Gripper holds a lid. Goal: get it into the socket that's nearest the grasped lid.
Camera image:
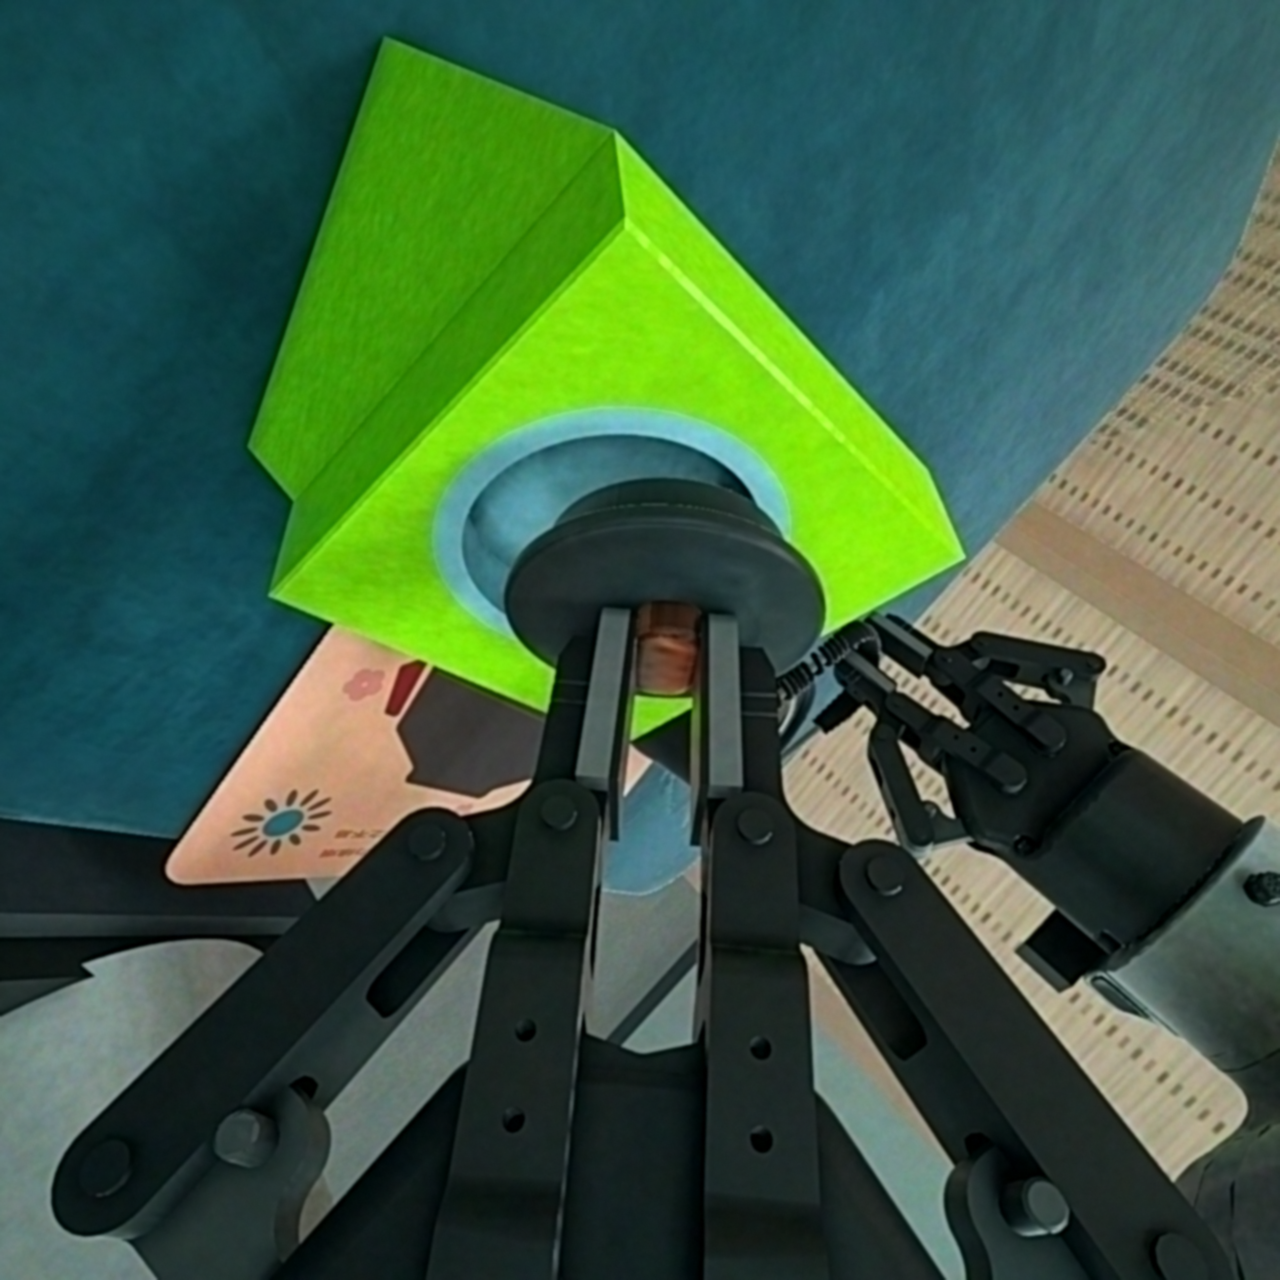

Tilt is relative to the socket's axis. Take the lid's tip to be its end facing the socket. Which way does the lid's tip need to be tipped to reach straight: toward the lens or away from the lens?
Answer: Away from the lens, by 4°.
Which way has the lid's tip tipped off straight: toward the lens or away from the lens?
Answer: Toward the lens, by 4°.
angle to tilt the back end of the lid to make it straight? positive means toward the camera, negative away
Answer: +4°
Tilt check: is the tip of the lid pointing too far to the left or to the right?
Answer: right
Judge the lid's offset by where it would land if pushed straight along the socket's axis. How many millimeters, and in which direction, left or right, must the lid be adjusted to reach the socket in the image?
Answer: 11 mm, left
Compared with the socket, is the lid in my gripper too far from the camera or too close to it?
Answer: It's too close to the camera.
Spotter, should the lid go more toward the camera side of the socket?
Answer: No
